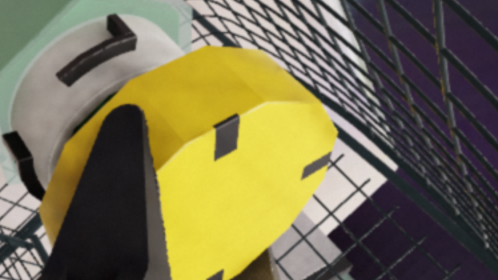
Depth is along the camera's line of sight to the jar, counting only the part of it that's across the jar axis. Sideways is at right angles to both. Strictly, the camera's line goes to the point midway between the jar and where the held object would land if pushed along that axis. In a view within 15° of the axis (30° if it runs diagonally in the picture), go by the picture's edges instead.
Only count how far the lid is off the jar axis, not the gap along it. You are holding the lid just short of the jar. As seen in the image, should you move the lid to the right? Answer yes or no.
No
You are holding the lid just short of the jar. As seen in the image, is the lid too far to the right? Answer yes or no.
Yes
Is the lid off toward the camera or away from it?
toward
